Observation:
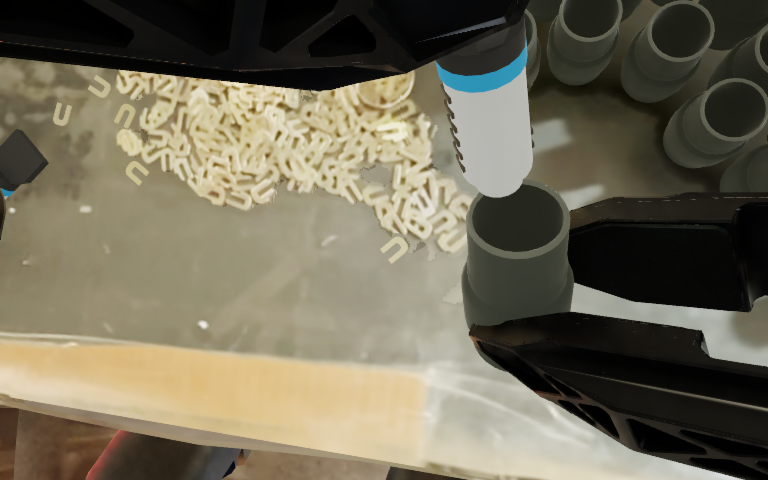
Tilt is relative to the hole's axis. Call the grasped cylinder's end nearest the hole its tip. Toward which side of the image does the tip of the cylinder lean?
Right
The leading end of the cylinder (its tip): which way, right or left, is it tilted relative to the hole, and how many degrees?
Right, 3.7°
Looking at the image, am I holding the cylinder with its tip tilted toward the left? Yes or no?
No
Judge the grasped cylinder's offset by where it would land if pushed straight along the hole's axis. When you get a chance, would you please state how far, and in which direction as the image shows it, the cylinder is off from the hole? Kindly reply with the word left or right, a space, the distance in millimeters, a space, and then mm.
left 3.5 mm
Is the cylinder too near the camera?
No
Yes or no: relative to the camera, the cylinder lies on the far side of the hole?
Yes
